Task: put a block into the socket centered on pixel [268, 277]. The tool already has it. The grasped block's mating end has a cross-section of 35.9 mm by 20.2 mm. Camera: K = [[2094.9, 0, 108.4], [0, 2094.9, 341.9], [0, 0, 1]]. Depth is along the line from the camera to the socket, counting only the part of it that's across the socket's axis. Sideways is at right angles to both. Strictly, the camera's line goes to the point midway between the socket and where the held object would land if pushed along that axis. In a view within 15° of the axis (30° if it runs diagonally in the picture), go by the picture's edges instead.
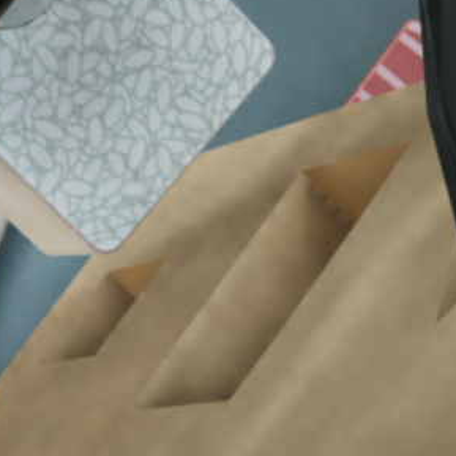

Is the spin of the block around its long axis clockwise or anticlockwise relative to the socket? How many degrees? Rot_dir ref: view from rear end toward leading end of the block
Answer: Clockwise, 9°
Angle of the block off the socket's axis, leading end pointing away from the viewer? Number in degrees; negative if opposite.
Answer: -1
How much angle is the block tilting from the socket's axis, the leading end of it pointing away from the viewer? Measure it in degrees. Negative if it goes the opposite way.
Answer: -1
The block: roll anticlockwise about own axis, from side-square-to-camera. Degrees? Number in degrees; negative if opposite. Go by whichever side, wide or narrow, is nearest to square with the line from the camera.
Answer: 18
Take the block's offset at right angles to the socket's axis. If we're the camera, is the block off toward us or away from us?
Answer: away from us
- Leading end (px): x=168, y=162
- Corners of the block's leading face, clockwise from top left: x=220, y=71, x=282, y=57, x=111, y=262, x=58, y=263
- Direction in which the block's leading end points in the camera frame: [0.70, 0.66, 0.28]
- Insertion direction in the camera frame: [0.70, 0.65, 0.30]
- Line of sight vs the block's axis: 76°
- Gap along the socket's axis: 15.1 mm
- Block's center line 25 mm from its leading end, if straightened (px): x=31, y=27
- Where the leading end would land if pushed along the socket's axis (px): x=247, y=240
